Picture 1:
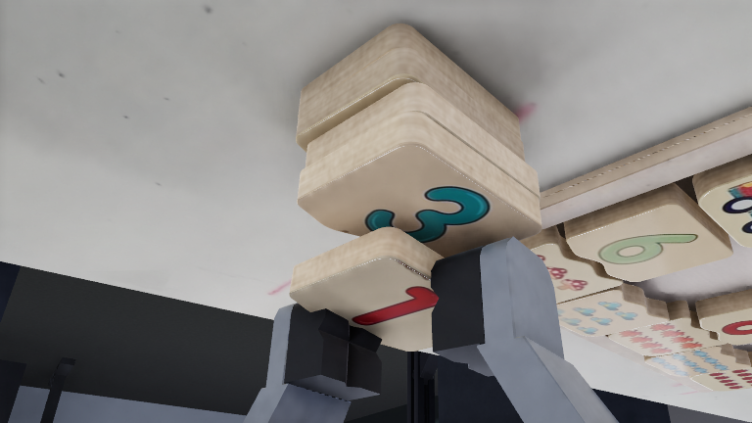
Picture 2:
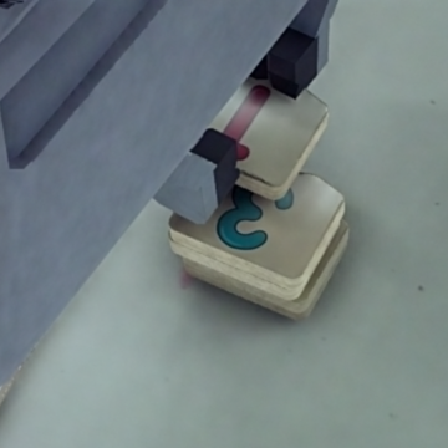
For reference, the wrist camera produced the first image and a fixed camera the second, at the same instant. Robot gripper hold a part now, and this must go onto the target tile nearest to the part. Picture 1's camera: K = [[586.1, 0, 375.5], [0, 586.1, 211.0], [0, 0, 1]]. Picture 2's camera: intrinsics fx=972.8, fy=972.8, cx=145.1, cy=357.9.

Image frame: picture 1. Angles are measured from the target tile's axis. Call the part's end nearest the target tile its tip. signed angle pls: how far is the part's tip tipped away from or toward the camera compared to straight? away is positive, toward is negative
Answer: +4°
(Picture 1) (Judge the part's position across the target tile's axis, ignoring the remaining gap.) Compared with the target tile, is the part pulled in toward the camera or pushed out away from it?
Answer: Pushed out
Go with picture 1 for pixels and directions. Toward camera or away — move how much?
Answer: 20 mm toward the camera.
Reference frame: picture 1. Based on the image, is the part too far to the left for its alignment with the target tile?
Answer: Yes
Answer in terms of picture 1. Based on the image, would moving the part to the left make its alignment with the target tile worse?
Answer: Yes
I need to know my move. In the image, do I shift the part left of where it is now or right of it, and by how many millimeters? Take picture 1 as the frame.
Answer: Right of it, 4 mm
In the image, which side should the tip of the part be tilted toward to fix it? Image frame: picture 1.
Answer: Left
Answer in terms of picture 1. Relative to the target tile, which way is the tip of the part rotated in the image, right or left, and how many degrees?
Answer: Right, 2 degrees
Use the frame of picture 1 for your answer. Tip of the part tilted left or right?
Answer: Right
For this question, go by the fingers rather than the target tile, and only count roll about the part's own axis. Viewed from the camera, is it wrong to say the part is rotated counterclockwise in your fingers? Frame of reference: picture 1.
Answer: No
